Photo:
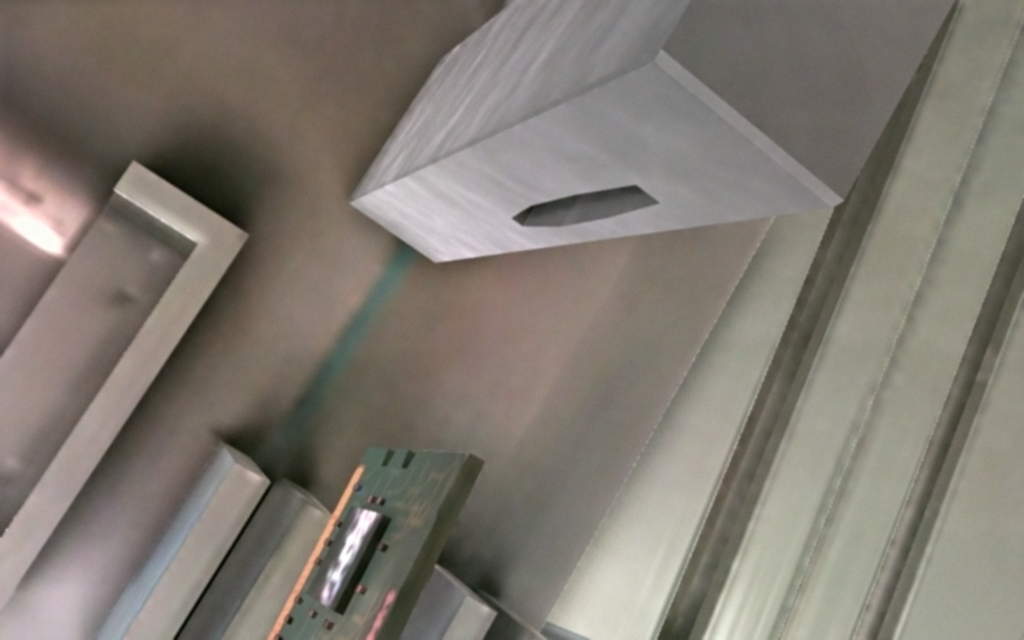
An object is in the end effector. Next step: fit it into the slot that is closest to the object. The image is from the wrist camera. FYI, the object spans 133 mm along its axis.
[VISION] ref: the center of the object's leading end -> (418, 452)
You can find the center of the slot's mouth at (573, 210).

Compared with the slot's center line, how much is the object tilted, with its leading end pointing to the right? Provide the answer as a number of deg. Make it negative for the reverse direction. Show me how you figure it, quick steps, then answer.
Leading end at (418, 452)
10 mm back along its center line: (369, 547)
If it were straight, that would be at (362, 543)
The difference has a component of 8.1 px to the right
At about 10.58 px/mm, that's 8.1 / 10.58 = 0.8 mm
Its rear end leans asin(0.8 / 10) = 5° that way, so its leading end points to the left
Answer: -5
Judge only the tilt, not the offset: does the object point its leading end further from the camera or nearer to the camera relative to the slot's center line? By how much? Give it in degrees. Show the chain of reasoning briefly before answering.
Leading end at (418, 452)
10 mm back along its center line: (369, 547)
If it were straight, that would be at (362, 543)
The difference has a component of 0.9 px nearer to the camera
At about 0.84 px/mm, that's 0.9 / 0.84 = 1.1 mm
Its rear end leans asin(1.1 / 10) = 6° that way, so its leading end points further from the camera
Answer: Further, 6 degrees
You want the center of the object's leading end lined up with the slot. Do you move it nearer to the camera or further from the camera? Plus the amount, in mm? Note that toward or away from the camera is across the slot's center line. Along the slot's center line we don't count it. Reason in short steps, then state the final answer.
Leading end at (418, 452), slot at (573, 210)
Gap along the axis ≈ 27.6 mm
Pushed straight in, it lands at (561, 217)
Its miss has a component of 12.1 px further from the camera
Scale that way ≈ 2.9 px/mm
Offset = 12.1 / 2.9 = 4.2 mm
Answer: Nearer, 4.2 mm
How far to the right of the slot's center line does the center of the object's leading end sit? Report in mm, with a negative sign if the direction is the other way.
-0.6
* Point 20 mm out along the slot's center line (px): (466, 385)
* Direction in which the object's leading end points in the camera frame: [0.43, -0.86, 0.28]
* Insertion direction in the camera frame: [0.51, -0.84, 0.17]
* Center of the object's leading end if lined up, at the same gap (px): (424, 455)
